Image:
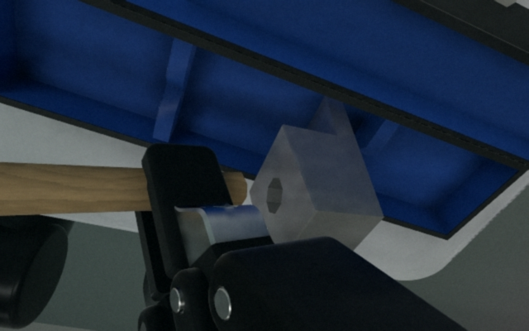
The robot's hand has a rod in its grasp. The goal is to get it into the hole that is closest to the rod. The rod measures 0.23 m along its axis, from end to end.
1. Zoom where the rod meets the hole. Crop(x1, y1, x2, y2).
crop(180, 140, 290, 250)
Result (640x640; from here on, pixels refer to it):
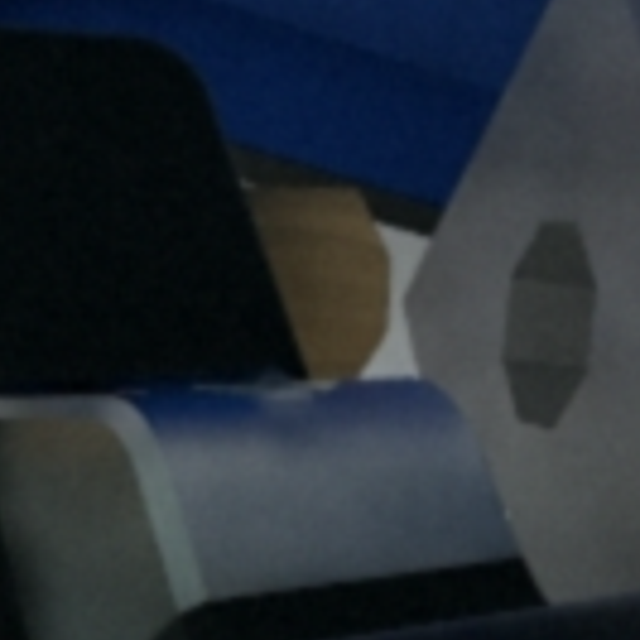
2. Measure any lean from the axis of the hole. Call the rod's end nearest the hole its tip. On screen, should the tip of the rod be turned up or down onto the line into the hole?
down
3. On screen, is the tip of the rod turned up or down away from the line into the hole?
up
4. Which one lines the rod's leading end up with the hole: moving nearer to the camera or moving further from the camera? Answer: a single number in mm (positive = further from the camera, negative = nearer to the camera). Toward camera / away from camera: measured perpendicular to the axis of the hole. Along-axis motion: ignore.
3
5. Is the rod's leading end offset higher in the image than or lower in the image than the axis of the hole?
Higher
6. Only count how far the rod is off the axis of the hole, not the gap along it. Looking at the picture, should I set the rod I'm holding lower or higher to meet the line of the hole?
lower
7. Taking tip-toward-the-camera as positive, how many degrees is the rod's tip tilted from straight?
-14 degrees
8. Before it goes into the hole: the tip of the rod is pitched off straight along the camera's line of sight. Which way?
Away from the lens
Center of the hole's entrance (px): [546, 323]
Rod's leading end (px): [340, 289]
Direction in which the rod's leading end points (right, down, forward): [0.80, 0.05, 0.60]
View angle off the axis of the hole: 65°
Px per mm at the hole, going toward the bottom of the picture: 15.6
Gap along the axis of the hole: 15 mm
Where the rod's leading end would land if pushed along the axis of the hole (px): [568, 315]
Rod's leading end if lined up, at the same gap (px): [323, 298]
